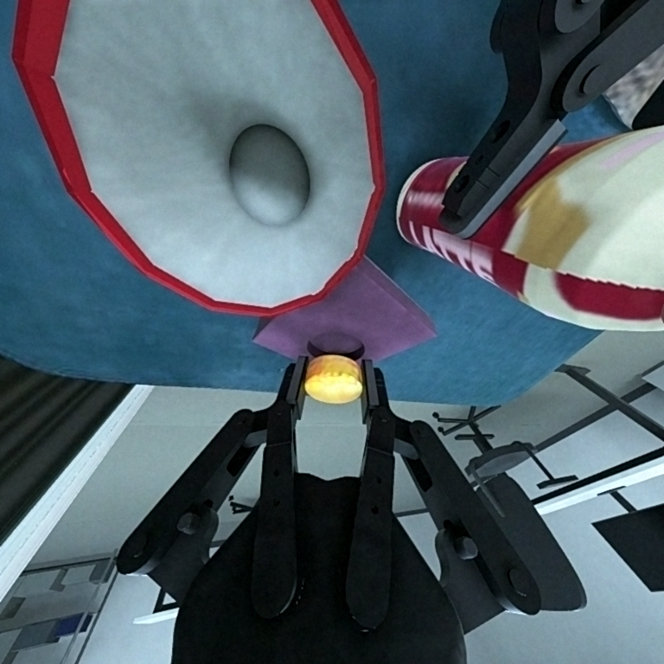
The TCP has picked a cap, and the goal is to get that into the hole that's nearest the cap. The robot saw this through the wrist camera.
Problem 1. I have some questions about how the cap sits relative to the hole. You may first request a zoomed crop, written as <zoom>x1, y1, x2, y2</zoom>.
<zoom>280, 310, 400, 430</zoom>
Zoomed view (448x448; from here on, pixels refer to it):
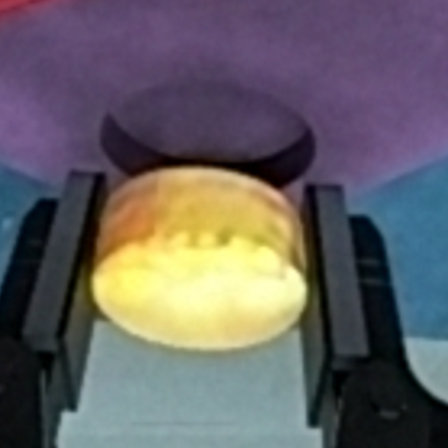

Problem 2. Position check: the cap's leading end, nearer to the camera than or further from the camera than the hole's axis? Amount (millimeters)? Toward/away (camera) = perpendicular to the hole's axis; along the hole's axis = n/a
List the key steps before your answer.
Leading end at x=200, y=226, hole at x=206, y=148
Gap along the axis ≈ 15.8 mm
Pushed straight in, it lands at x=205, y=156
Its miss has a component of 8.3 px further from the camera
Scale that way ≈ 2.62 px/mm
Offset = 8.3 / 2.62 = 3.2 mm
=> further, 3.2 mm

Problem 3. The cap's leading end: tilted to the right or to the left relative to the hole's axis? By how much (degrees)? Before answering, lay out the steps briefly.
Leading end at x=200, y=226
10 mm back along its center line: x=197, y=270
If it were straight, that would be at x=196, y=275
The difference has a component of 0.6 px to the right
At about 5.4 px/mm, that's 0.6 / 5.4 = 0.1 mm
Its rear end leans asin(0.1 / 10) = 1° that way, so its leading end points to the left
=> left, 1°

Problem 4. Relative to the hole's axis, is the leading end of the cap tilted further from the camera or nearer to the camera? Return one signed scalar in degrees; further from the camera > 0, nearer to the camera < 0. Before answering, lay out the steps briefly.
If it were straight, the cap would be seen about 63° from end-on
It's seen about 53° from end-on
Its rear end leans 63 - 53 = 10° nearer to the camera, so its leading end points further from the camera
=> +10
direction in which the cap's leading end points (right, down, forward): [0.06, -0.67, 0.74]
